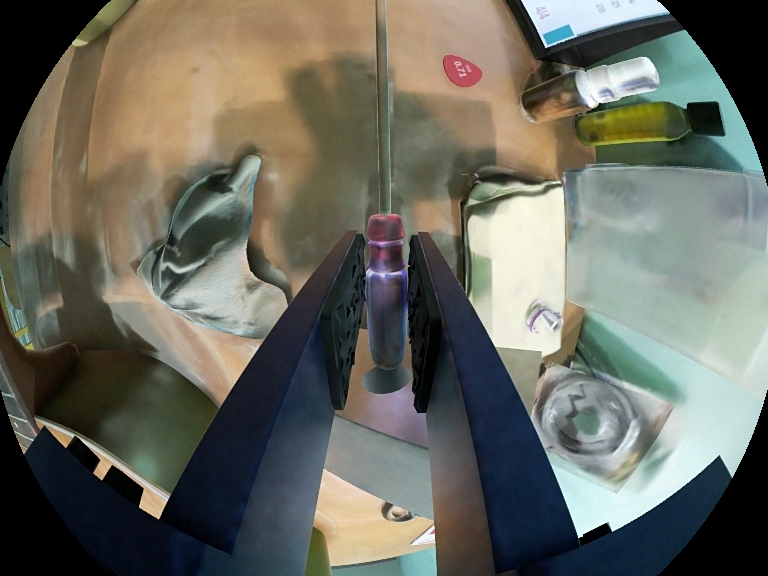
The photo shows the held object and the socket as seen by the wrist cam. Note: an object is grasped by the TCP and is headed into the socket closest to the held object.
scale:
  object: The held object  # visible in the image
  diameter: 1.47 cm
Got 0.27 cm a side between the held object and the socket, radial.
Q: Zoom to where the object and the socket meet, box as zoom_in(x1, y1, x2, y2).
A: zoom_in(250, 190, 480, 420)
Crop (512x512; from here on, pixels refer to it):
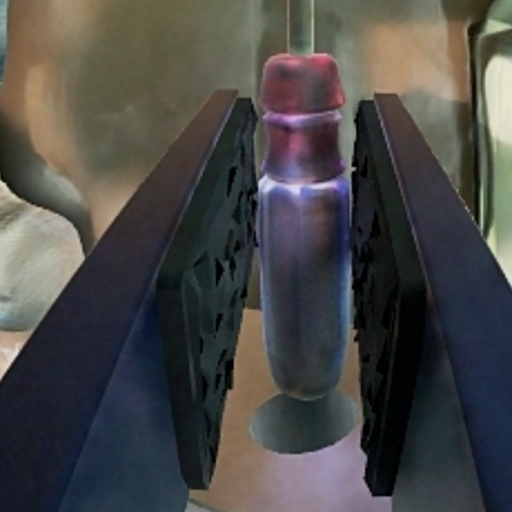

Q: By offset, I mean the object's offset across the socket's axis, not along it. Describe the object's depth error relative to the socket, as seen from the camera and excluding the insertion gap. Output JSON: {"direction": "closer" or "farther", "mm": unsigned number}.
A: {"direction": "farther", "mm": 2.4}

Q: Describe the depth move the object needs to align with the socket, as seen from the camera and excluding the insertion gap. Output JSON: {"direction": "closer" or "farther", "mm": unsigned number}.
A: {"direction": "closer", "mm": 2.4}

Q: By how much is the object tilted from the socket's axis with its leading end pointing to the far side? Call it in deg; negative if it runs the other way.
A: 3

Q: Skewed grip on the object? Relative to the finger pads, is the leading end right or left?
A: Right

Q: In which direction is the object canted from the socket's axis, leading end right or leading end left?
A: Left

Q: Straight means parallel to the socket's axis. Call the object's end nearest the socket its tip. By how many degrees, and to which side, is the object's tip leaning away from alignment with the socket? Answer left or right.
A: 8 degrees, left
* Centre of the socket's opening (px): (303, 418)
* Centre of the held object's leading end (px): (307, 383)
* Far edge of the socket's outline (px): (298, 388)
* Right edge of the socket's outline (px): (358, 406)
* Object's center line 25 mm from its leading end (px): (304, 256)
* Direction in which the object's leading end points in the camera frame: [0.02, 0.94, 0.35]
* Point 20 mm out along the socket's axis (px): (283, 323)
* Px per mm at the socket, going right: 5.5

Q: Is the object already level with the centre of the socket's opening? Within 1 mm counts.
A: No
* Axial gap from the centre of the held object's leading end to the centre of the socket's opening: 5.9 mm
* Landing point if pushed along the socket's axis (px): (312, 408)
